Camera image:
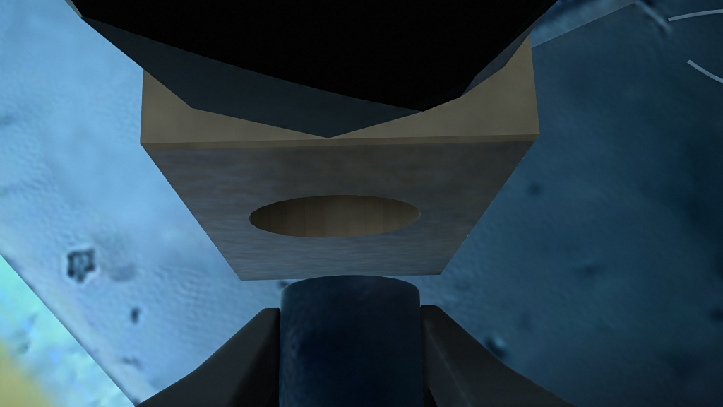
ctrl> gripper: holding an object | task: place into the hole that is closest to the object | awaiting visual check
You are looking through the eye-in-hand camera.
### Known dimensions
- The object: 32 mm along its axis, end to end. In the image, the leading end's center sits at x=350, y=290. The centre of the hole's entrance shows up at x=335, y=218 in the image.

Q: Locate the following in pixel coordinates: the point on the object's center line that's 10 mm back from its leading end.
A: x=350, y=348
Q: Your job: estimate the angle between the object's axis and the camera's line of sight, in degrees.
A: 77.1°
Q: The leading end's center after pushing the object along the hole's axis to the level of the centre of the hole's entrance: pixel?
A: x=348, y=229
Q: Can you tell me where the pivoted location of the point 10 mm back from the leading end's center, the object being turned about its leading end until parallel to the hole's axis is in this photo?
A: x=352, y=349
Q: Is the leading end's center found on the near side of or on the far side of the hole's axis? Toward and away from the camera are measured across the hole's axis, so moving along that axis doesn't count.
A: far side
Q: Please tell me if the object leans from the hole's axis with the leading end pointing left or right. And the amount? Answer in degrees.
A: right, 1.4°
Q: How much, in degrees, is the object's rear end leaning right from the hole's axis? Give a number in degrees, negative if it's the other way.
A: -1.4
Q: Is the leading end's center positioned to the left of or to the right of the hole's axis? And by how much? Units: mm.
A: right, 2 mm
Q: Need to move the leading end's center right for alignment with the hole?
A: no
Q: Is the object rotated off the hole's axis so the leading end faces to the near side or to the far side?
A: far side
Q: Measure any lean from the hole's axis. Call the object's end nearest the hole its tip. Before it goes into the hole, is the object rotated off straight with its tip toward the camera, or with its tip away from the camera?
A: It's rotated with its tip away from the camera.
